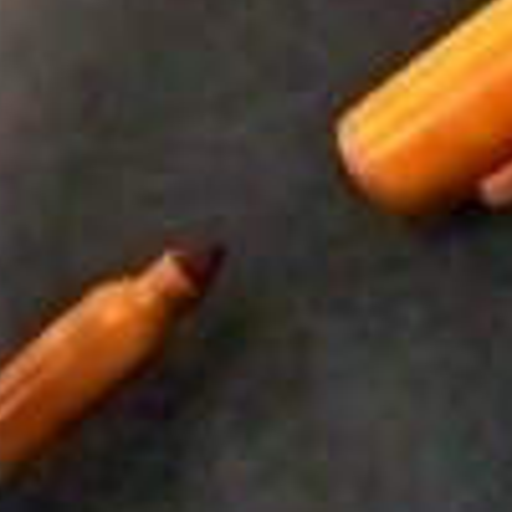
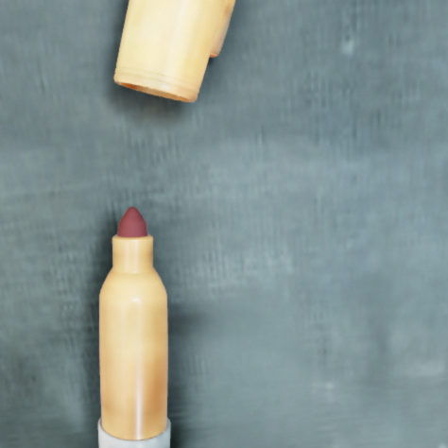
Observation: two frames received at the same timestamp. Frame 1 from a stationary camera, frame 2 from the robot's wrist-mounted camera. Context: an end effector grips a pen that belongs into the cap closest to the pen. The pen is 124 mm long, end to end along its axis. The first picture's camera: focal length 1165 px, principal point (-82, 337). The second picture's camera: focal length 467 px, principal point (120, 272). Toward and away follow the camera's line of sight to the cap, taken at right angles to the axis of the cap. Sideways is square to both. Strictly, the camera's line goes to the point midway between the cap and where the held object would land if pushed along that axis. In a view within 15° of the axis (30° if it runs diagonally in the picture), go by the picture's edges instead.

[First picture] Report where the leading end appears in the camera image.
(222, 244)
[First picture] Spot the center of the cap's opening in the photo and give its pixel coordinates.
(382, 170)
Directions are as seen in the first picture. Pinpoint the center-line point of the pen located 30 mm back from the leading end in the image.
(33, 406)
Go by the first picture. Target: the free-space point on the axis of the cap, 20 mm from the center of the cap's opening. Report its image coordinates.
(234, 272)
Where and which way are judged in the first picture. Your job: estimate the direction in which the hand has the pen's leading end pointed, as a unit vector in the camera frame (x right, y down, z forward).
[0.63, -0.61, -0.48]
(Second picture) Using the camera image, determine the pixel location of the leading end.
(132, 206)
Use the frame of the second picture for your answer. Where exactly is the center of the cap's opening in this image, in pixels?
(154, 92)
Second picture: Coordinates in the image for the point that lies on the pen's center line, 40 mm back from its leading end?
(134, 438)
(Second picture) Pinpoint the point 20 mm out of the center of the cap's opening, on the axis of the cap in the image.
(124, 217)
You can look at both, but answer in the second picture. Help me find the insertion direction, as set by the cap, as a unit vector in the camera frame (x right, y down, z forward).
[0.23, -0.93, -0.30]
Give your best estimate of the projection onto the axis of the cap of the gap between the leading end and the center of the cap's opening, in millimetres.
17.1 mm
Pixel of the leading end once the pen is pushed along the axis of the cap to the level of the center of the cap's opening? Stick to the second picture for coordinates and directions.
(161, 91)
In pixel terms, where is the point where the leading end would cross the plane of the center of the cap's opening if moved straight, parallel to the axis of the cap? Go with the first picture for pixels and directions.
(350, 152)
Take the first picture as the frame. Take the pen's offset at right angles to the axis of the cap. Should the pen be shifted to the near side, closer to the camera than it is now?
No
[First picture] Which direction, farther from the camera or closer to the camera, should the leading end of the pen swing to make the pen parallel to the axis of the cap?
closer
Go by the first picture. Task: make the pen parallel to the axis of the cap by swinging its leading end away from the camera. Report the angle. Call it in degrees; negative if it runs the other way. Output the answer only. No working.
-14
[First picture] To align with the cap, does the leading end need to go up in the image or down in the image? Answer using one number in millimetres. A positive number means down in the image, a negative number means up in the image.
3.3
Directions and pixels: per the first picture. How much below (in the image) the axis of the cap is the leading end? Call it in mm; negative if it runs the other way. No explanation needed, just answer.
-3.3
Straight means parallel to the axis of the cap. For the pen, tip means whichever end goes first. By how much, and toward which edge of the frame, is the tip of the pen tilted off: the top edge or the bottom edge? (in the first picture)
5° toward the top edge
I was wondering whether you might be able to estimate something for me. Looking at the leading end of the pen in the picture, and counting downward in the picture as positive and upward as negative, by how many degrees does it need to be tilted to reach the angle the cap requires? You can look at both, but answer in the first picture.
+5°
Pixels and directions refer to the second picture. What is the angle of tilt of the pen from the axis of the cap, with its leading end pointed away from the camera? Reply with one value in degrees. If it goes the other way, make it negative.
5
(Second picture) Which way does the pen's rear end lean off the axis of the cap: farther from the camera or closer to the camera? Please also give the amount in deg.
closer, 5°
